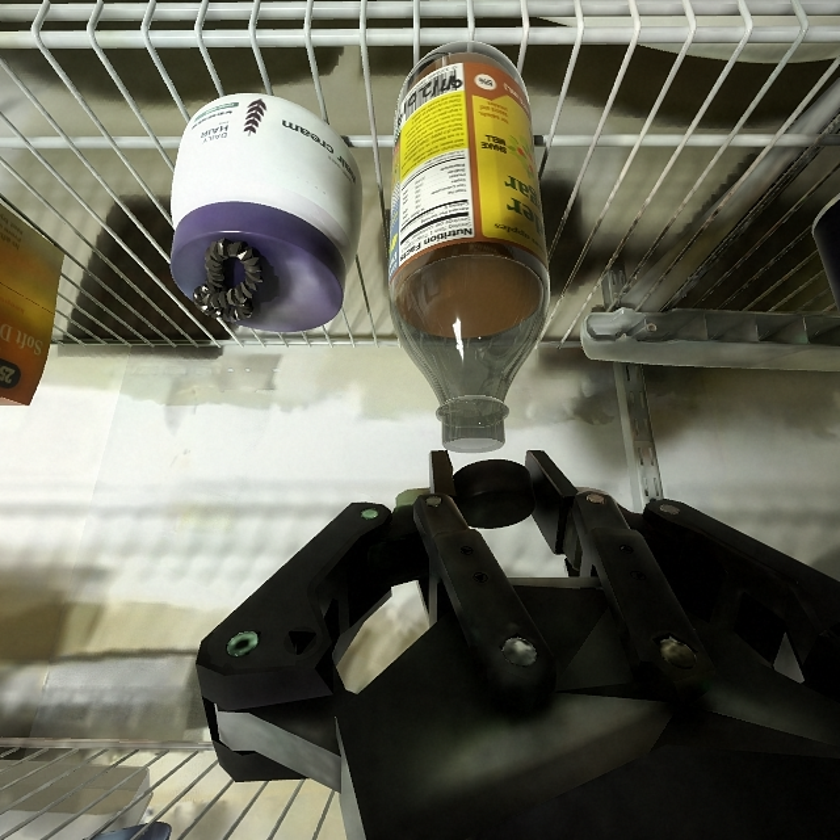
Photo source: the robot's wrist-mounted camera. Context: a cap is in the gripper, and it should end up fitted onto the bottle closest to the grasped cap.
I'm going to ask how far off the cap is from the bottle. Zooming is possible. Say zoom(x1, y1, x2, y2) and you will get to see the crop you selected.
zoom(380, 410, 540, 570)
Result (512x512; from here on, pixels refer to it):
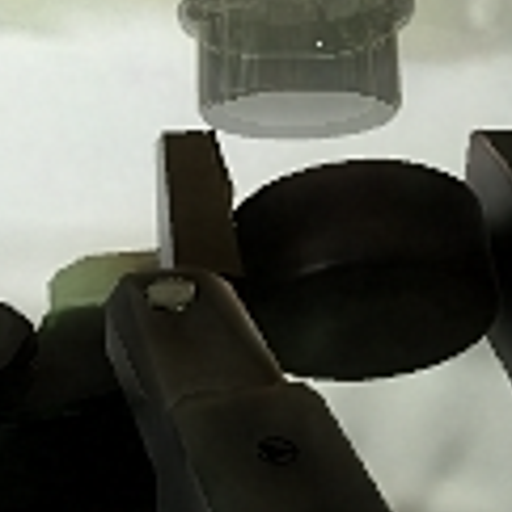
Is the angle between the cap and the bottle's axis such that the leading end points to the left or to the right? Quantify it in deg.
Left, 5°
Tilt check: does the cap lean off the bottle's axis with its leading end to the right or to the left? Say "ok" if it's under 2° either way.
Left
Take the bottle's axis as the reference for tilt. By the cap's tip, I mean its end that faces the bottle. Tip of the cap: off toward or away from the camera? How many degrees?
Away, 20°
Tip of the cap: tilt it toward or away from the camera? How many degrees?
Toward, 20°
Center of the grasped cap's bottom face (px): (352, 229)
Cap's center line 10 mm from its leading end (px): (363, 305)
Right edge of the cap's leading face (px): (483, 218)
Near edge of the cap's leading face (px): (347, 158)
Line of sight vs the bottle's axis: 74°
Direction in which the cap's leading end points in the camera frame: [-0.02, -0.77, 0.64]
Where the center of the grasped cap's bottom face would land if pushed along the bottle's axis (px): (348, 115)
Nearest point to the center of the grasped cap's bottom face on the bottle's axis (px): (300, 231)
